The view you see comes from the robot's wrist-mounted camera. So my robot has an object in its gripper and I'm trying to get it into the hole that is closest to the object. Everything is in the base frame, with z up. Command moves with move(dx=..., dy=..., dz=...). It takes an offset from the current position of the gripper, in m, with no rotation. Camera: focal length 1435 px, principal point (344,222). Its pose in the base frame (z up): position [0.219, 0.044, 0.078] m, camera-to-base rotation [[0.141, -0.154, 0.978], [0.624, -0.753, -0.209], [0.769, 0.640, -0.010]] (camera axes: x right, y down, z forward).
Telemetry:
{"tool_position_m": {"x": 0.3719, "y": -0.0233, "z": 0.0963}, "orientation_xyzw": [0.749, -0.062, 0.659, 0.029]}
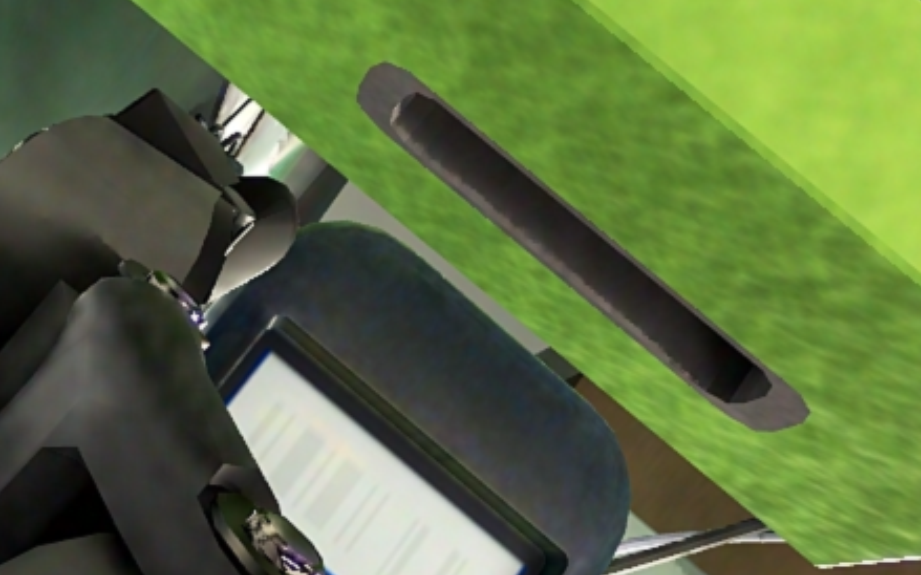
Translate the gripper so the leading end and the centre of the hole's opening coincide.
move(dx=0.0090, dy=0.0116, dz=0.0026)
